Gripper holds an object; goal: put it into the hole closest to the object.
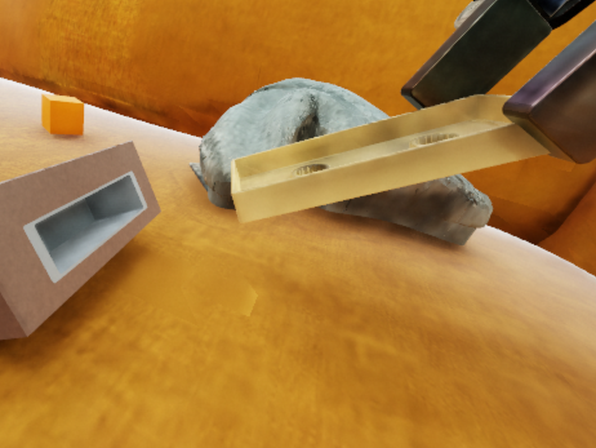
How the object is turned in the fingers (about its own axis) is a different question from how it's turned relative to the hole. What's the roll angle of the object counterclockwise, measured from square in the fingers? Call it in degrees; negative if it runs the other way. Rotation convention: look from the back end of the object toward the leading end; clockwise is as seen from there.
-3
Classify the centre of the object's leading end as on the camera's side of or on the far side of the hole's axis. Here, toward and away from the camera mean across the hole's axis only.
Far side
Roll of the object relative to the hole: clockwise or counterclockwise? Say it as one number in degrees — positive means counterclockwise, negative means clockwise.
4
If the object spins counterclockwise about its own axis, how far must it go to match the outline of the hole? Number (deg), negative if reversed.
-4
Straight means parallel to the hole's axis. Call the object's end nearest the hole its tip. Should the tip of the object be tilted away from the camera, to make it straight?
Yes
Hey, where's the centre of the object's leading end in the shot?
[234, 186]
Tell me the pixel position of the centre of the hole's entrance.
[102, 214]
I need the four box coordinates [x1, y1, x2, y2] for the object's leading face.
[230, 159, 239, 224]
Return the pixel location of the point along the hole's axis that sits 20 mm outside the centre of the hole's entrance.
[161, 197]
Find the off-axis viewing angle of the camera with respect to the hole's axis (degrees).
51°
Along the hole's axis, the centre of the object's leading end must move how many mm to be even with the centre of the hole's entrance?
32.6 mm
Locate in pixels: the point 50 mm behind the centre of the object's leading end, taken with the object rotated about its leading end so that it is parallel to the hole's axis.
[402, 141]
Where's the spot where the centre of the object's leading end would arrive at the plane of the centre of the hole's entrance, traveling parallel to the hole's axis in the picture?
[153, 208]
